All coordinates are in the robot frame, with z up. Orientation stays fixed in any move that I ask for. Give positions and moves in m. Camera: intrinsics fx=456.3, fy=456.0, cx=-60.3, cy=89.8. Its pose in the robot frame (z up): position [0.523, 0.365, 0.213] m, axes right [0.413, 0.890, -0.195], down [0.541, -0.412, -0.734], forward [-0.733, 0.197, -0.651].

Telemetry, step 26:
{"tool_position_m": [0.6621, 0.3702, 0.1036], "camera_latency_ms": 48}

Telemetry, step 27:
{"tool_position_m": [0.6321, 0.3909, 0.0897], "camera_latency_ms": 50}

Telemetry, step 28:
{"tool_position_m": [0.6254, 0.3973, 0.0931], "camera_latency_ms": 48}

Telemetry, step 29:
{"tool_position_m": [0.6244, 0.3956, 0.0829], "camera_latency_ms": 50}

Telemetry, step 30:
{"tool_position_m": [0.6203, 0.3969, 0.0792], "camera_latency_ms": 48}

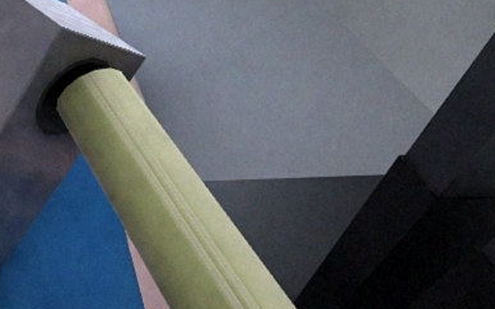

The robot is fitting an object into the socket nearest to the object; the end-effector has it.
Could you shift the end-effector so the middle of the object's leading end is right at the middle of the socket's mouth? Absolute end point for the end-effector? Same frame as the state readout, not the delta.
[0.6171, 0.3938, 0.0768]
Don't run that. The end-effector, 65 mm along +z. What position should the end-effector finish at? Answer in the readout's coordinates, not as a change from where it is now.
[0.6203, 0.3969, 0.1442]
